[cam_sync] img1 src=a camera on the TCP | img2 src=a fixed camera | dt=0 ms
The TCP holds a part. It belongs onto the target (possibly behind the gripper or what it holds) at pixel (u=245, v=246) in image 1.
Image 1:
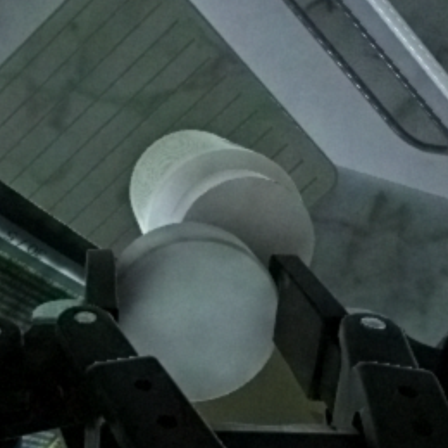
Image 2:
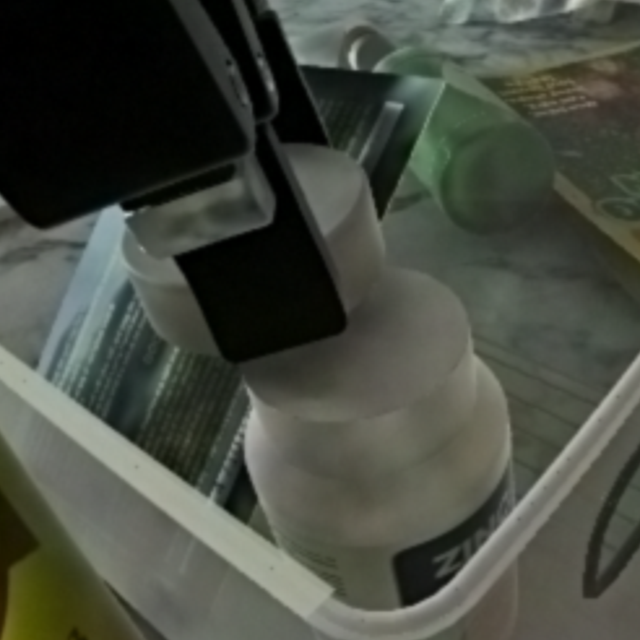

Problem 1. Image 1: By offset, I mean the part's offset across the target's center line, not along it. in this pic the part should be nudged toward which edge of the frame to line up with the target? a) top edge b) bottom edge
a

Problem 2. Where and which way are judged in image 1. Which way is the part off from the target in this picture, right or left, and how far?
Left, 18.2 mm

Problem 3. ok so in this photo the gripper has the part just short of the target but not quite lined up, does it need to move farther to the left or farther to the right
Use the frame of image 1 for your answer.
farther to the right
